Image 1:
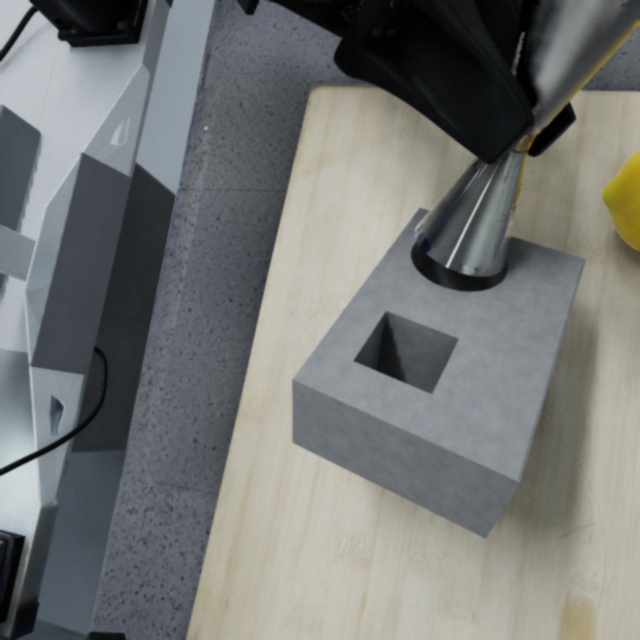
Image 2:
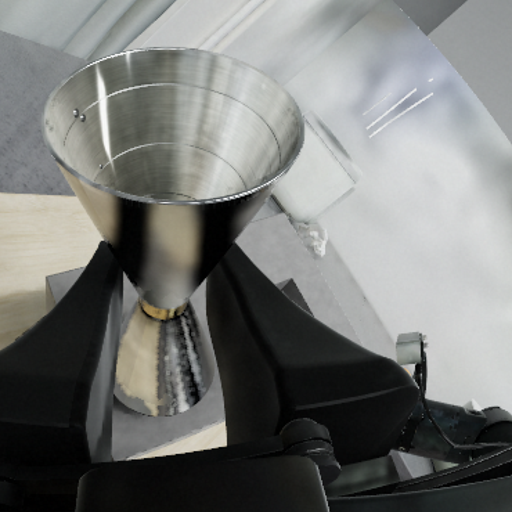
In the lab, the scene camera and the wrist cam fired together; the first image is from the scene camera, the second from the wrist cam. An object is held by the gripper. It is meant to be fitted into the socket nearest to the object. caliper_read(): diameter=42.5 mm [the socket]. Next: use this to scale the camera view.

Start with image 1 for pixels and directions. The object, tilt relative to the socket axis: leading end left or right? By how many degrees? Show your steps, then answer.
Leading end at [459, 246]
50 mm back along its center line: [513, 139]
If it were straight, that would be at [489, 138]
The difference has a component of 24.2 px right
At about 2.76 px/mm, that's 24.2 / 2.76 = 8.8 mm
Its tail end leans asin(8.8 / 50) = 10° that way, so its leading end points left
Answer: left, 10 deg
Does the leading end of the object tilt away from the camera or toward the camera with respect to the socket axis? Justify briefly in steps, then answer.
If it were straight, the object would be seen about 55° from end-on
It's seen about 61° from end-on
Its tail end leans 61 - 55 = 6° away from the camera, so its leading end points toward the camera
Answer: toward
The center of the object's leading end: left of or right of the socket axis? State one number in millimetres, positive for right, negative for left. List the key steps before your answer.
Leading end at [459, 246], socket at [459, 259]
Gap along the axis ≈ 5.8 mm
Pushed straight in, it lands at [456, 256]
Its miss has a component of 3.0 px left
Scale that way ≈ 2.31 px/mm
Offset = 3.0 / 2.31 = 1.3 mm
Answer: -1.3
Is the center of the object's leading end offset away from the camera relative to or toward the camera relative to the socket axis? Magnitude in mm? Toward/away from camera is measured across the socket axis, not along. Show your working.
Image 1: leading end at [459, 246], socket at [459, 259]
Image 2: leading end at [159, 364], socket at [157, 363]
Let g be the gap along the axis, d the offset away from image 1's camera, and s the offset to the right in image 1
s ≈ -1.3 mm
In image 1 it looks 5.5 mm out along the axis: 0.8 g + 0.6 d = 5.5
In image 2 it looks 0.4 mm out along the axis: 0.35 g - 0.85 d + 0.39 s = 0.4
Solving: g = 5.9 mm, d = 1.3 mm
Answer: away, 1.3 mm
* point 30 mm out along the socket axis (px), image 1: [475, 201]
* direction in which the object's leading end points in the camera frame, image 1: [-0.23, 0.71, 0.66]
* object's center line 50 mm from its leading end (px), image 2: [164, 296]
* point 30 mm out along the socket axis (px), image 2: [176, 337]
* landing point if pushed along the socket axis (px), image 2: [156, 368]
